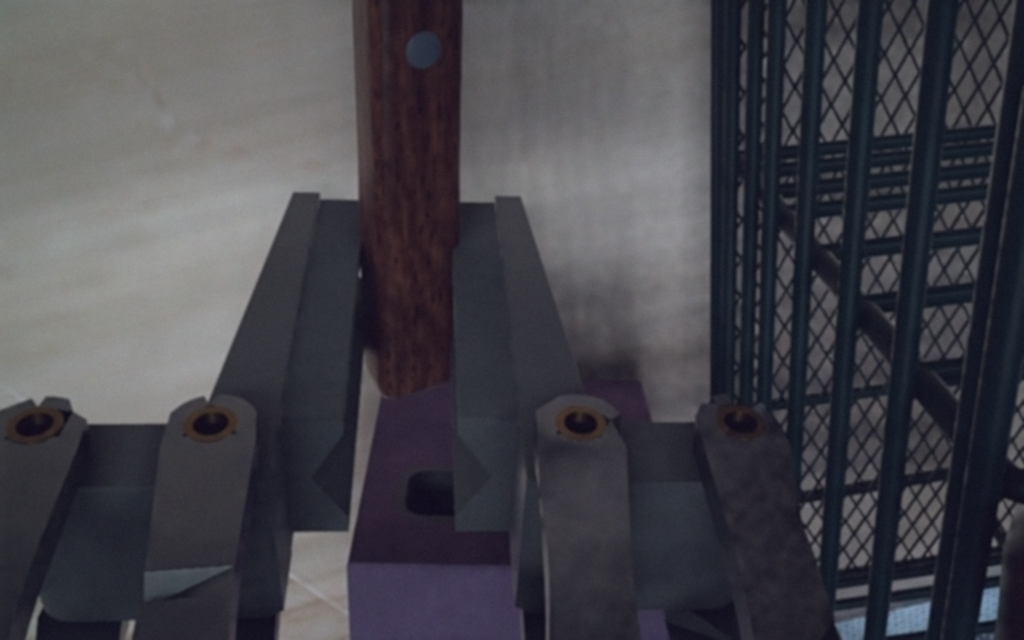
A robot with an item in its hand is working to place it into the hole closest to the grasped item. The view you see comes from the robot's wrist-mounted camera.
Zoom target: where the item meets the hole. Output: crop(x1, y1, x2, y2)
crop(170, 70, 690, 590)
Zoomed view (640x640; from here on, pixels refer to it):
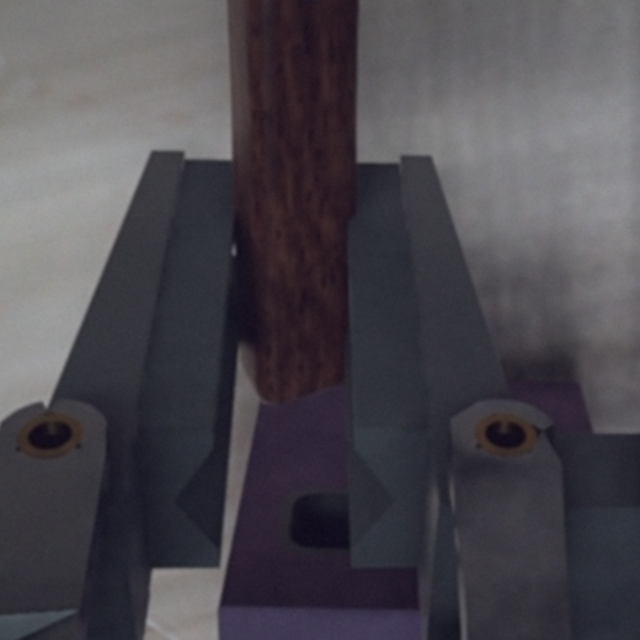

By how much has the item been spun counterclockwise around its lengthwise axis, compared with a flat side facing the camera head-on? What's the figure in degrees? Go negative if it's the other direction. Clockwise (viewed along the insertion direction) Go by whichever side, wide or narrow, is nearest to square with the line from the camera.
24

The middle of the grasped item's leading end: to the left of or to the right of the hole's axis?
left

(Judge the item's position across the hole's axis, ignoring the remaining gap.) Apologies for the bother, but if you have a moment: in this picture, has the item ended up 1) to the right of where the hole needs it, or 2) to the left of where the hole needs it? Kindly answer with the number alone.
2

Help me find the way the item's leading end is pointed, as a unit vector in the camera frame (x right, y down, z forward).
[-0.05, 0.81, 0.58]

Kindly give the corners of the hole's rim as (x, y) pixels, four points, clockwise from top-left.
[294, 492], [407, 495], [407, 550], [286, 547]

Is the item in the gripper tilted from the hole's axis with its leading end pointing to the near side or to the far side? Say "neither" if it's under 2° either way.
far side

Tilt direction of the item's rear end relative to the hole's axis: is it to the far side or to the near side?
near side

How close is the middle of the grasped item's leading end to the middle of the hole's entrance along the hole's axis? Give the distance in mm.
24.5 mm

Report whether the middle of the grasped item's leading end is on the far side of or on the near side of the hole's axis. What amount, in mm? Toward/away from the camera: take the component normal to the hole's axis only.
near side, 0.5 mm

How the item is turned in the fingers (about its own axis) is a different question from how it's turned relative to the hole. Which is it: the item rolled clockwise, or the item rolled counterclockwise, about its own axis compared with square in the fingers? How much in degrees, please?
counterclockwise, 25°

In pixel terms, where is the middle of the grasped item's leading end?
[297, 383]

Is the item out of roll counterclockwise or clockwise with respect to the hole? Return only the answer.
counterclockwise

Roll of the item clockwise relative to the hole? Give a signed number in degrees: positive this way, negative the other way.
-28

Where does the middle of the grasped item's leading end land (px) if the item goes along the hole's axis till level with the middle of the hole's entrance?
[298, 522]

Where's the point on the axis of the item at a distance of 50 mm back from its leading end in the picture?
[293, 62]

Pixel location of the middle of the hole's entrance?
[349, 520]

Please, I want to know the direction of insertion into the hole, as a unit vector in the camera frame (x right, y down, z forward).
[-0.04, 0.90, 0.44]

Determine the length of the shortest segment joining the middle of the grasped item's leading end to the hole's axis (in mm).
7.9 mm
